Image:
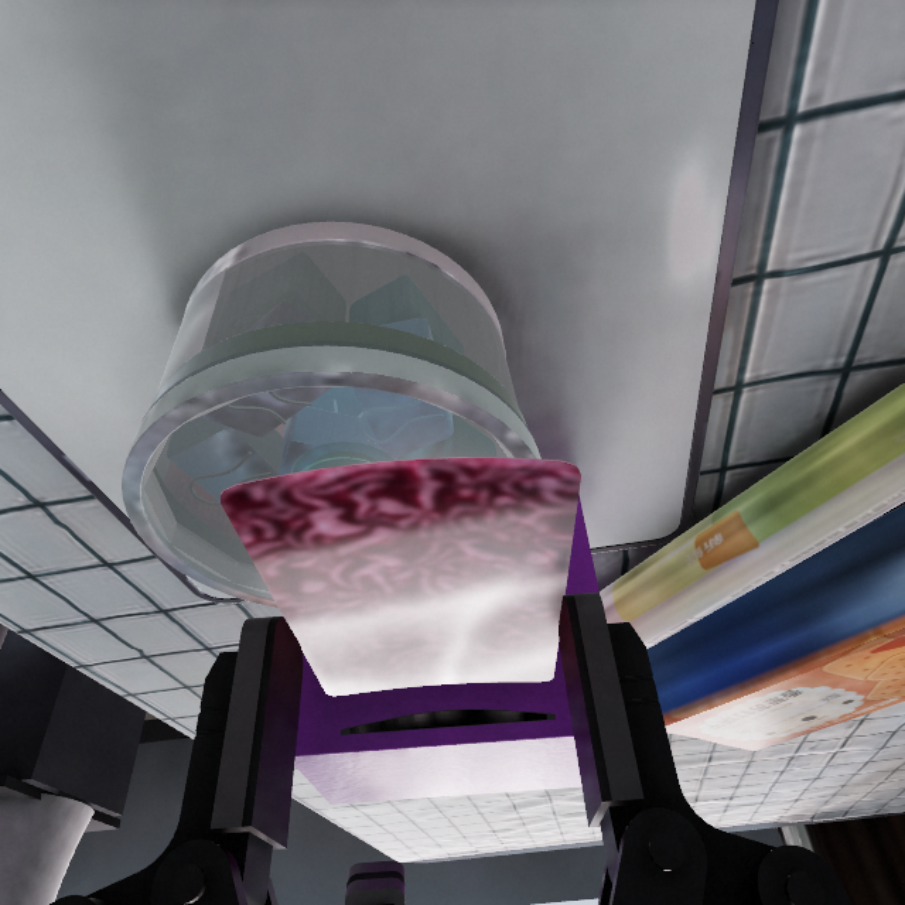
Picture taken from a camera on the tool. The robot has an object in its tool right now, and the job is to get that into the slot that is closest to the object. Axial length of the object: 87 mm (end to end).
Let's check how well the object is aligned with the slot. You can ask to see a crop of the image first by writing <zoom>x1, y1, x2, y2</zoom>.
<zoom>230, 310, 690, 770</zoom>
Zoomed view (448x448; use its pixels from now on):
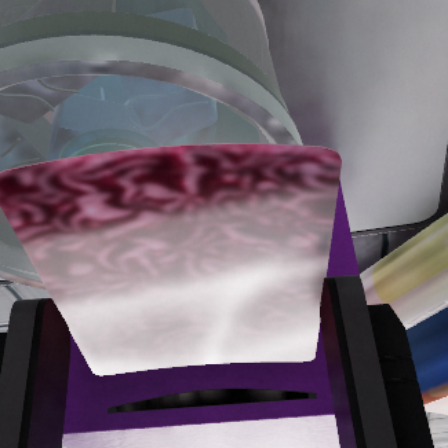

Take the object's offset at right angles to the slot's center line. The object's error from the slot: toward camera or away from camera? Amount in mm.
Toward camera, 4.1 mm.

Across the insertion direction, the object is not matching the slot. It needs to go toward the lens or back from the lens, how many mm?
Back from the lens, 4.1 mm.

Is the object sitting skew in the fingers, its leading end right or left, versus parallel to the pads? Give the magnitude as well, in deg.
0°

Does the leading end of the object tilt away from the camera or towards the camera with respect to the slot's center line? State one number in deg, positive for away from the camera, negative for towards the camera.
-1
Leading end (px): (204, 366)
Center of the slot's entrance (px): (211, 397)
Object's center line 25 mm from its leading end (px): (196, 324)
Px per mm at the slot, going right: 3.3
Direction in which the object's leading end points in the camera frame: [0.06, 0.65, 0.76]
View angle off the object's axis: 22°
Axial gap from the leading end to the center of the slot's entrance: 36.4 mm
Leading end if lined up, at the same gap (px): (200, 351)
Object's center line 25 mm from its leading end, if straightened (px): (194, 326)
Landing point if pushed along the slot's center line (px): (215, 410)
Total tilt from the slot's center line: 1°
